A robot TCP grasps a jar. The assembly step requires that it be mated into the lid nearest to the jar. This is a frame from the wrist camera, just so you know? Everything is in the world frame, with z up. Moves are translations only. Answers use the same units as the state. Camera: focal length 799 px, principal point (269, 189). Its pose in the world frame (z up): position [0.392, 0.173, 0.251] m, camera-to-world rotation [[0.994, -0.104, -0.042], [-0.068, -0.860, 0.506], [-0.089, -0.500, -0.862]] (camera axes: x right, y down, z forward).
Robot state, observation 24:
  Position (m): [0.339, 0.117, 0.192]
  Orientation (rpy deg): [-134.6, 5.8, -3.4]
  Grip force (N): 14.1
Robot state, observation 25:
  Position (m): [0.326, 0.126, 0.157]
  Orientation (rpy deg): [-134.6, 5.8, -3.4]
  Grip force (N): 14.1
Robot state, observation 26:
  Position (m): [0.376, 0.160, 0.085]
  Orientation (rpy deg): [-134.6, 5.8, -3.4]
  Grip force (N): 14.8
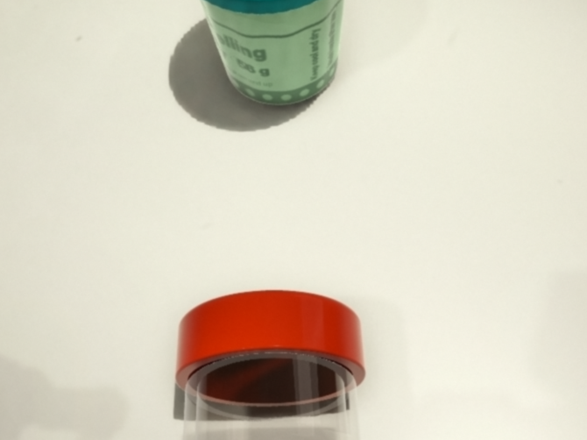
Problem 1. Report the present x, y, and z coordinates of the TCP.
[0.376, 0.160, 0.085]
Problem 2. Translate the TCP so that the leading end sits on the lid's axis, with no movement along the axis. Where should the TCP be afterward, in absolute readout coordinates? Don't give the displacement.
[0.375, 0.160, 0.079]
